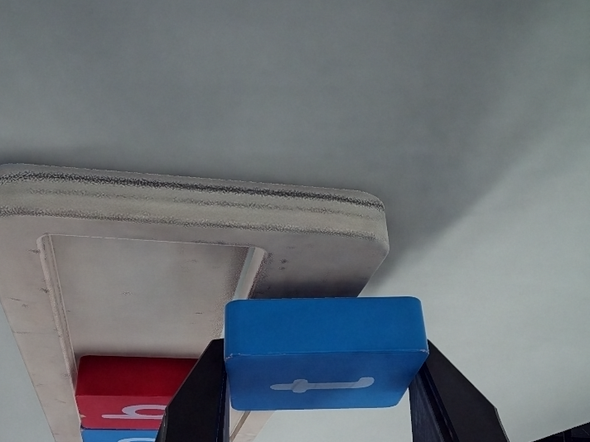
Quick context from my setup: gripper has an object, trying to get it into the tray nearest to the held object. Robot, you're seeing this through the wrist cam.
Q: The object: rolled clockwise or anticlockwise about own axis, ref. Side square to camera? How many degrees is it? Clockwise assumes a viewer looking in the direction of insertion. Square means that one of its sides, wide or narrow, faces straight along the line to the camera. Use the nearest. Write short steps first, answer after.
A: Across its leading end, its midline runs from (228, 335) to (405, 331)
Square to the camera, that would run from (229, 338) to (406, 328)
So it's rolled about 5° clockwise
So: Clockwise, 5 degrees
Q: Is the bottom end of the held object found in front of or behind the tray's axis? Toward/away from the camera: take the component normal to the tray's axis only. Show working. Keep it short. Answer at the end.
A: Leading end at (317, 333), tray at (149, 325)
Gap along the axis ≈ 4.9 mm
Pushed straight in, it lands at (315, 308)
Its miss has a component of 16.2 px toward the viewer
Scale that way ≈ 2.03 px/mm
Offset = 16.2 / 2.03 = 8.0 mm
So: In front
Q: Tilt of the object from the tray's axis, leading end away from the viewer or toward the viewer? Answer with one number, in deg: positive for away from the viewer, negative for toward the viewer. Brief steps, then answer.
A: Leading end at (317, 333)
10 mm back along its center line: (320, 388)
If it were straight, that would be at (321, 388)
The difference has a component of 0.1 px toward the viewer
At about 1.81 px/mm, that's 0.1 / 1.81 = 0.1 mm
Its back end leans asin(0.1 / 10) = 1° that way, so its leading end points away from the viewer
So: 1
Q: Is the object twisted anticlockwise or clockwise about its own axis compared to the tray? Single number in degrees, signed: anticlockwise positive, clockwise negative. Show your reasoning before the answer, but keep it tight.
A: Across its leading end, its midline runs from (228, 335) to (405, 331)
Matched to the tray, that would run from (228, 329) to (401, 337)
So it's rolled about 10° anticlockwise
So: 10
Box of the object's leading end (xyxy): [223, 295, 423, 364]
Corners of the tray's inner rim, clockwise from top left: (37, 234), (267, 248), (216, 380), (70, 377)
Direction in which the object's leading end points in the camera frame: [-0.03, -0.85, 0.53]
